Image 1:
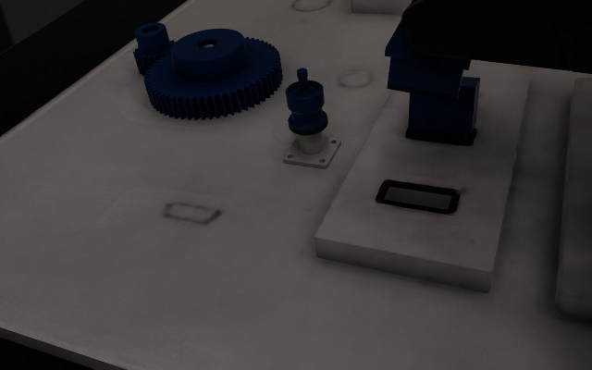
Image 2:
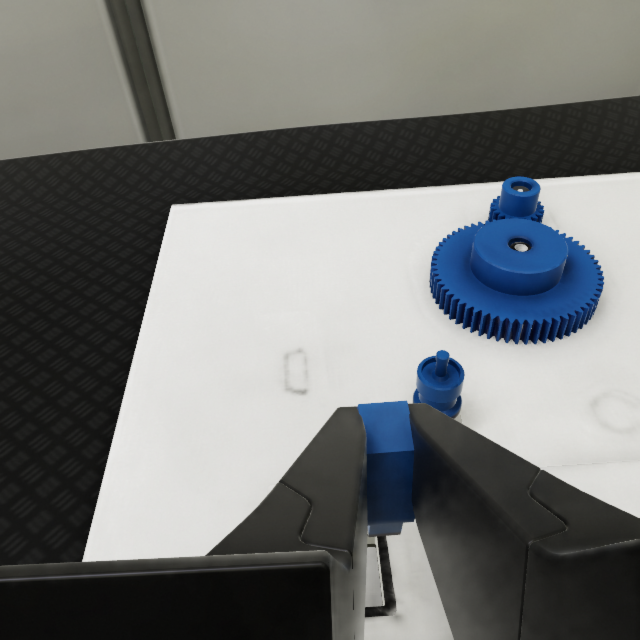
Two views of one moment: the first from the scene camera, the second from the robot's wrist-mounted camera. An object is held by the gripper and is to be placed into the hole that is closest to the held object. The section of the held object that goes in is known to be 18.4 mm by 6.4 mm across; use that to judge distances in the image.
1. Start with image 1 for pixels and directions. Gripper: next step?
Swing the object's upper end 7 deg left, pivoting on its bottom. Shift the object 0.9 mm left and 2.5 mm closer to the camera. Then slide it straight in.
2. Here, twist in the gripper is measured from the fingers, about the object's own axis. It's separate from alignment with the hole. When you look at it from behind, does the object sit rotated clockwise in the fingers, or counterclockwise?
counterclockwise
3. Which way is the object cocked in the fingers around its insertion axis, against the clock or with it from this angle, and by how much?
Against the clock, 2°
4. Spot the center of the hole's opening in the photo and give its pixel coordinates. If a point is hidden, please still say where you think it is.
(417, 196)
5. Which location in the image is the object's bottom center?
(423, 89)
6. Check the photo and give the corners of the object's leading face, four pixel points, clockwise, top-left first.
(392, 77), (459, 90), (456, 101), (386, 88)
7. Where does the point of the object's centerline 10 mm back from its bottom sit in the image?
(429, 54)
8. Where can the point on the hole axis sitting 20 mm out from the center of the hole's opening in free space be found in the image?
(418, 141)
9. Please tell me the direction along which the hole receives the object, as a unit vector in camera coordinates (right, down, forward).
[0.12, 0.78, 0.61]
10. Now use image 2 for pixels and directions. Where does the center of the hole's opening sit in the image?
(365, 566)
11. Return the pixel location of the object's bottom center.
(378, 491)
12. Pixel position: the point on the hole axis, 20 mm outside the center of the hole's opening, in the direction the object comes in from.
(365, 526)
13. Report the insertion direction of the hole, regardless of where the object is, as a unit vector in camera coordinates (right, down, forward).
[0.05, 0.72, 0.69]
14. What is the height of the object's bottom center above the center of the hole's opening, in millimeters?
35.2 mm
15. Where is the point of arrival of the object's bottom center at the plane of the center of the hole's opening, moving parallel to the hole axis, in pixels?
(376, 566)
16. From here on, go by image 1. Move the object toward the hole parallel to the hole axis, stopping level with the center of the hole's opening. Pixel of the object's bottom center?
(420, 191)
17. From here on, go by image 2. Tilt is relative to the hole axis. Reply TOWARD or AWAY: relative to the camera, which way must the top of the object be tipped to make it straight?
AWAY
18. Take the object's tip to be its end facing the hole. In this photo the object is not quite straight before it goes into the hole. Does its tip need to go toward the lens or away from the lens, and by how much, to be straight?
Toward the lens, 7°
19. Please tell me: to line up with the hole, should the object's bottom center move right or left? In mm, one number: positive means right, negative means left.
-2.7
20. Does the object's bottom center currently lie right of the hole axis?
Yes
